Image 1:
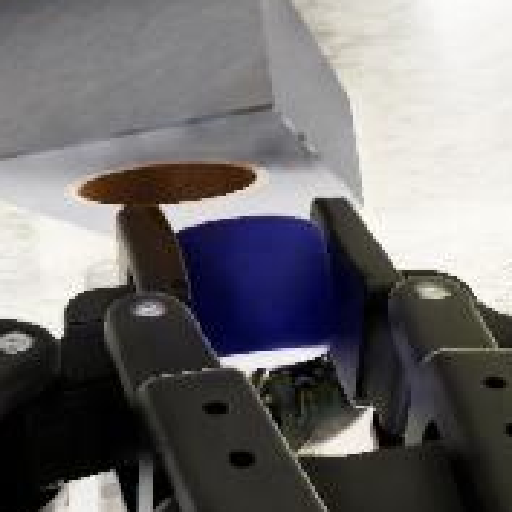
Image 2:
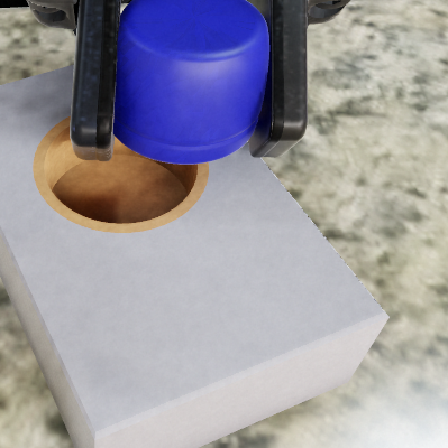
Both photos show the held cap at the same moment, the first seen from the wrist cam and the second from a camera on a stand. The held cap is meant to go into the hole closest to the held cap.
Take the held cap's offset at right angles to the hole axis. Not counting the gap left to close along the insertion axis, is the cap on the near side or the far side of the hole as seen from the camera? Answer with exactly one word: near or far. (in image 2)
far

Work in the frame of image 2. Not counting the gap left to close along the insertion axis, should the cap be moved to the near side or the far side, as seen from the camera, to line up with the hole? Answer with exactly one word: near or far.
near

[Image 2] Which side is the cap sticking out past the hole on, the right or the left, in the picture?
right

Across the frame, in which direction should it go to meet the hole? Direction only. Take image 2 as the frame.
left

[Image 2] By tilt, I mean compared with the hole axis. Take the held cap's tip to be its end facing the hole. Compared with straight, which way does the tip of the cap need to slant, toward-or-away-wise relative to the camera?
Away from the camera

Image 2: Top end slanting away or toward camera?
away
